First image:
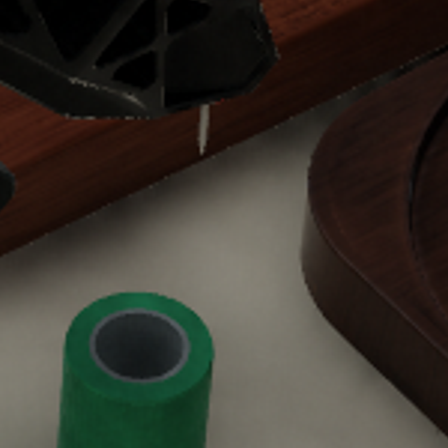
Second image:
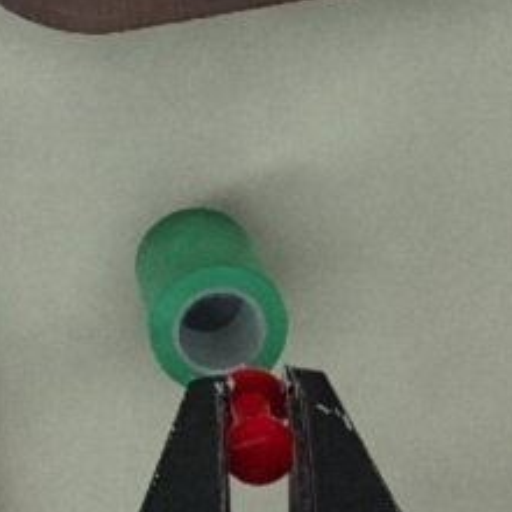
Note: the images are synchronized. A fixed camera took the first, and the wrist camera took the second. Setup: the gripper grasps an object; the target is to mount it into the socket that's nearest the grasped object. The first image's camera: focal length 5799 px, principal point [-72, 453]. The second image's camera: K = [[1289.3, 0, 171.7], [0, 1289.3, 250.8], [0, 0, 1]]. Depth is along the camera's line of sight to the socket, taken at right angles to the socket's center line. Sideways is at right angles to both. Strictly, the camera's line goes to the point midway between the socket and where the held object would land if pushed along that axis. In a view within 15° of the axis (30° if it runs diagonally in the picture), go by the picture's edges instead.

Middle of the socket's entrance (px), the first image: [139, 345]
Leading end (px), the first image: [201, 153]
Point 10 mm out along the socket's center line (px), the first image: [143, 291]
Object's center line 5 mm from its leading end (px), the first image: [203, 122]
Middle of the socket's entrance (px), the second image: [219, 331]
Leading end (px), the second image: [240, 362]
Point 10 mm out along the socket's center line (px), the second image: [230, 360]
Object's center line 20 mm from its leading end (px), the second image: [256, 438]
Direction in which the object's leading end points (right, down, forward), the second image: [-0.03, -0.28, 0.96]
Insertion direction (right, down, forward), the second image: [-0.10, -0.30, 0.95]
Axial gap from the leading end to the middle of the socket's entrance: 29.2 mm
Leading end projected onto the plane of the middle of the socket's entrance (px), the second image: [207, 277]
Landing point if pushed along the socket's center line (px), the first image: [186, 316]

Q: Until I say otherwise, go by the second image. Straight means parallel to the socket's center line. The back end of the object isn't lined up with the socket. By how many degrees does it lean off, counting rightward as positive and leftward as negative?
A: -4°

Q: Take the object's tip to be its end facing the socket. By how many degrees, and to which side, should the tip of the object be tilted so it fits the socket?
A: 4° to the left

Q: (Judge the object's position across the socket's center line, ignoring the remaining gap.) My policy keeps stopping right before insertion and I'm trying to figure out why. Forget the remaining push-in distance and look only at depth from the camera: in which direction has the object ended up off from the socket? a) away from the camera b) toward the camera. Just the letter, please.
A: b

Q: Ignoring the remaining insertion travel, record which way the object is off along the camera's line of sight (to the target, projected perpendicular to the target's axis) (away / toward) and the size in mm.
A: Toward, 7.8 mm

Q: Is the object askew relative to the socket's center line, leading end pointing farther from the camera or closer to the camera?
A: Farther

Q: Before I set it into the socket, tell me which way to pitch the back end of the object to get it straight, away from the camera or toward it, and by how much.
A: Away from the camera by 3°
